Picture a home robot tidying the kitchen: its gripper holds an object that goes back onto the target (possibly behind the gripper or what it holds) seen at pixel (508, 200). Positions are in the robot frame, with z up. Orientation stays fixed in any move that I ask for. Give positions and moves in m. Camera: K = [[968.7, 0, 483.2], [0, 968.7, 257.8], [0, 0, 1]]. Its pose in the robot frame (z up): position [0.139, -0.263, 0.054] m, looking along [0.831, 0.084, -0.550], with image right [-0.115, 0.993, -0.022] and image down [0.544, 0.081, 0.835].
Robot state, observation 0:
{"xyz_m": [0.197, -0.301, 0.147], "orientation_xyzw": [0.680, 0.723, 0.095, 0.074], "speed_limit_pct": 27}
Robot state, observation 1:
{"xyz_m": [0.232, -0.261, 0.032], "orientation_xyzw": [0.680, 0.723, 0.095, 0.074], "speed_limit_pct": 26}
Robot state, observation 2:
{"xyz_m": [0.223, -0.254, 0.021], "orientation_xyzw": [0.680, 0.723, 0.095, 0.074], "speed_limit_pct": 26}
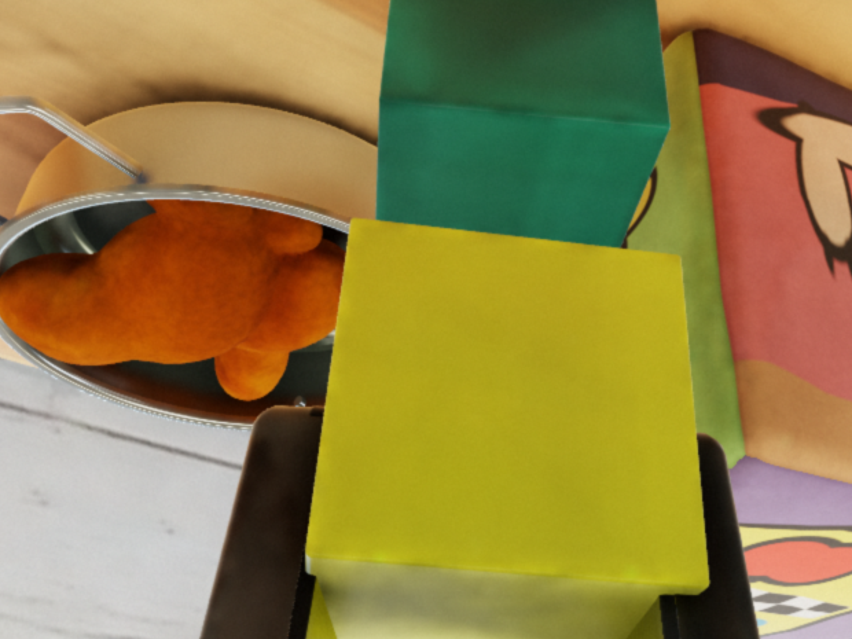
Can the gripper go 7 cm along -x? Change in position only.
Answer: [-0.070, 0.000, 0.000]

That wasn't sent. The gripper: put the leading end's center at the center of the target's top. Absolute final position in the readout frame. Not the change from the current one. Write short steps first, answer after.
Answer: Now at [0.223, -0.254, 0.021]
Move by [0.003, 0.002, -0.017]
x: 0.223 + 0.003 = 0.226
y: -0.254 + 0.002 = -0.252
z: 0.021 - 0.017 = 0.004
Final answer: [0.226, -0.252, 0.004]
